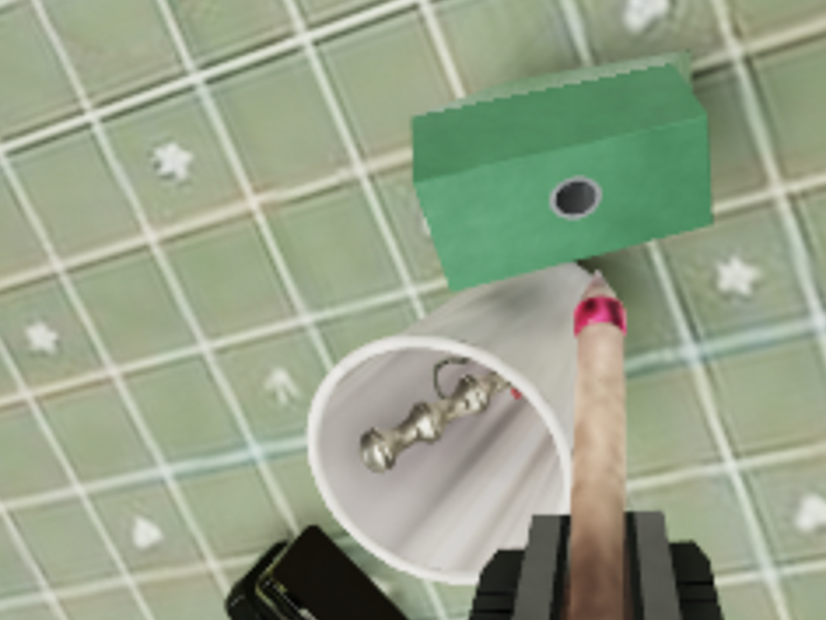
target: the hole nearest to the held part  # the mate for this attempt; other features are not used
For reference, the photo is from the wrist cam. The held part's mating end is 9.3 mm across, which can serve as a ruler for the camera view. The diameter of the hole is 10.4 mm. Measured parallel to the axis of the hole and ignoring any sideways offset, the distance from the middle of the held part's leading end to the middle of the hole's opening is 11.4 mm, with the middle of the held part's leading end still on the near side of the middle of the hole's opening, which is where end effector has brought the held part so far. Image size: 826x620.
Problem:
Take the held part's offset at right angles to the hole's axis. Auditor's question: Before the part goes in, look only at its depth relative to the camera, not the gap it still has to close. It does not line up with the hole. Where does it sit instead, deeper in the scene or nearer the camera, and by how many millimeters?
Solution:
Deeper in the scene, 15 mm

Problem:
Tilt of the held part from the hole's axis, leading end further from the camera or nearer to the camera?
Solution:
Nearer

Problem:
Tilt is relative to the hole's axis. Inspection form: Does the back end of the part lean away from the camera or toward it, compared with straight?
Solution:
The back end leans 6° away from the camera.

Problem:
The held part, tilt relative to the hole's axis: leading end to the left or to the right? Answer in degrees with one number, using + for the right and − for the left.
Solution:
14

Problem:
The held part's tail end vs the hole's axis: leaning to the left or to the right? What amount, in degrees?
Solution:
Left, 14 degrees
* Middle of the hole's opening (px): [575, 198]
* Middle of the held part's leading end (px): [597, 271]
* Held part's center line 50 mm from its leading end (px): [596, 468]
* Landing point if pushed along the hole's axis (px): [588, 242]
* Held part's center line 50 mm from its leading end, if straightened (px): [651, 439]
